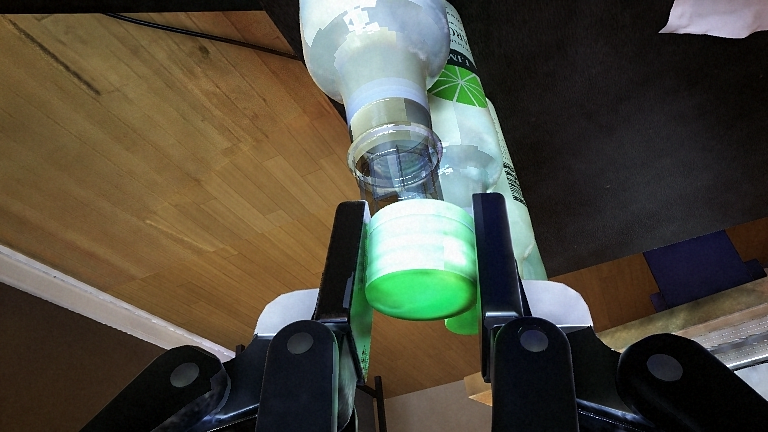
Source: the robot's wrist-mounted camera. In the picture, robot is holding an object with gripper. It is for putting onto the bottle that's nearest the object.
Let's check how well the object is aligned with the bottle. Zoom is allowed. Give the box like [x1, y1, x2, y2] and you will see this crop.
[280, 150, 510, 380]
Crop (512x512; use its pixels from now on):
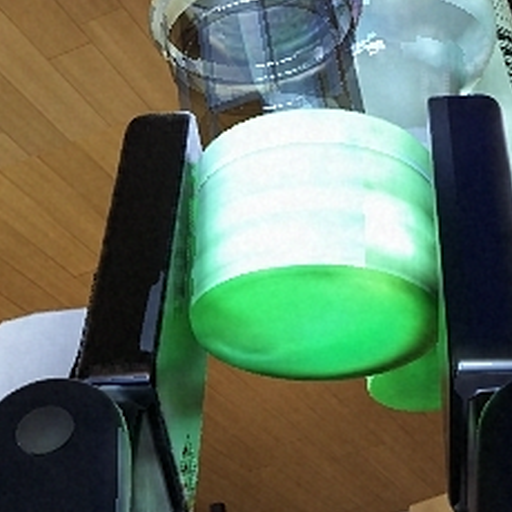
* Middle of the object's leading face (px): (315, 179)
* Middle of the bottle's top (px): (276, 139)
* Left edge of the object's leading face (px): (195, 185)
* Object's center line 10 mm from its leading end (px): (315, 261)
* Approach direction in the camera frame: [-0.11, -0.81, 0.57]
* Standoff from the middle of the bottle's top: 7.4 mm
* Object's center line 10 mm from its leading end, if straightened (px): (330, 261)
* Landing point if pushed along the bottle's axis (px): (304, 123)

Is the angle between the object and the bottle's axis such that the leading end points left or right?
Right

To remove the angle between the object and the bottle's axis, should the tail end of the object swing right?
Yes

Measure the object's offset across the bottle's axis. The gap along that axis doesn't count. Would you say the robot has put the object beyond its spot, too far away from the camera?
No

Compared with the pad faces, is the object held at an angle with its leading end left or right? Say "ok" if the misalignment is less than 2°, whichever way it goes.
ok
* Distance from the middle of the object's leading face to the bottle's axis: 4.1 mm
